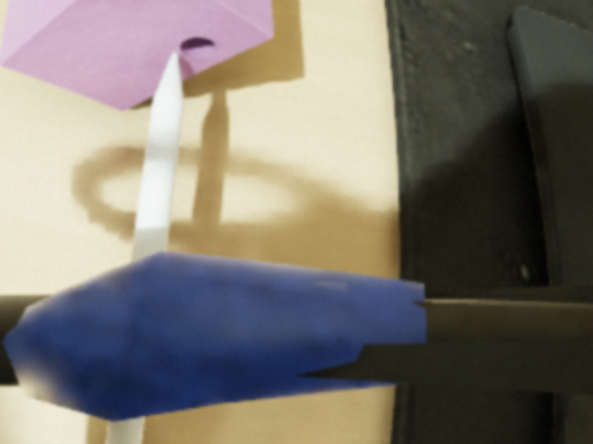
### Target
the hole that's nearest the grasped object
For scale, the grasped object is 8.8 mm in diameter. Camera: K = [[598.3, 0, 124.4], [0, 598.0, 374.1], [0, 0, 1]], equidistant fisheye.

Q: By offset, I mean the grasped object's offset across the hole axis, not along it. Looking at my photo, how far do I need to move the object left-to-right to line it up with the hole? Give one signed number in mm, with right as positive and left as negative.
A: +6.8 mm
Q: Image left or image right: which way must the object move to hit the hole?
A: Image right
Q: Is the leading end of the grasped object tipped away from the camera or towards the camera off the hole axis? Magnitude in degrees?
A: 1° towards
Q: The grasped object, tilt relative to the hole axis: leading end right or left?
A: Right
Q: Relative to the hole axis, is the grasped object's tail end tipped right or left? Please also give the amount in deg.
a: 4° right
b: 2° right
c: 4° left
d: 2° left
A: c
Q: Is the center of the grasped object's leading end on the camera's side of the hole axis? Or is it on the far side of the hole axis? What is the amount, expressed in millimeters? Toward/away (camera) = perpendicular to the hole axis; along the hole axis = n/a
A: 1.3 mm to the far side
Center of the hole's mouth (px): (198, 47)
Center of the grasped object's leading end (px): (174, 53)
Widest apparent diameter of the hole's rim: 37 px
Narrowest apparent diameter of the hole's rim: 20 px
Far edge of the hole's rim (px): (198, 57)
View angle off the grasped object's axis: 57°
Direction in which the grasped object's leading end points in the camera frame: [0.13, -0.99, 0.03]
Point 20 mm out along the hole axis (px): (197, 105)
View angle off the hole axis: 55°
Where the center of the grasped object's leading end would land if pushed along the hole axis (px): (175, 49)
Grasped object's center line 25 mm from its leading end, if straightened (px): (172, 127)
